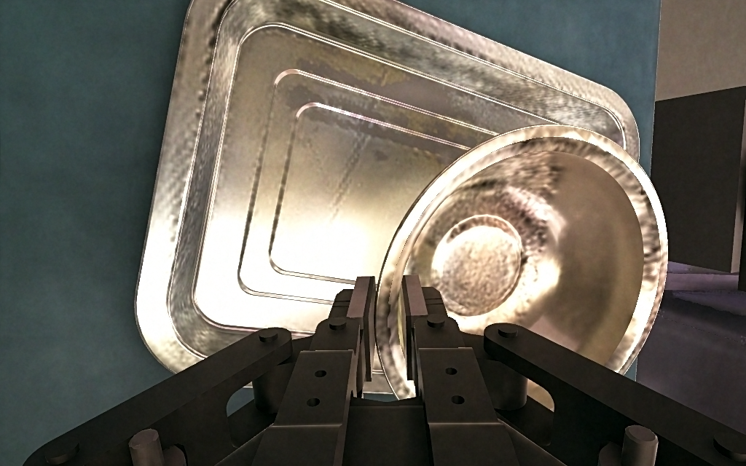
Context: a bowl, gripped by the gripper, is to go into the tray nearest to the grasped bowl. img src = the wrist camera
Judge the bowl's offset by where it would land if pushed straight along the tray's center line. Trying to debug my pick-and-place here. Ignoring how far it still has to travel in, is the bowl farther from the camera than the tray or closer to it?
Farther

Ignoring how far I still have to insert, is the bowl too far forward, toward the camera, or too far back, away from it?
It's too far back.

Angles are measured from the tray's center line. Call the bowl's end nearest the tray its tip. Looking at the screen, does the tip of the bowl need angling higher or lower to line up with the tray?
Lower

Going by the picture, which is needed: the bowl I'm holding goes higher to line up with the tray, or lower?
higher
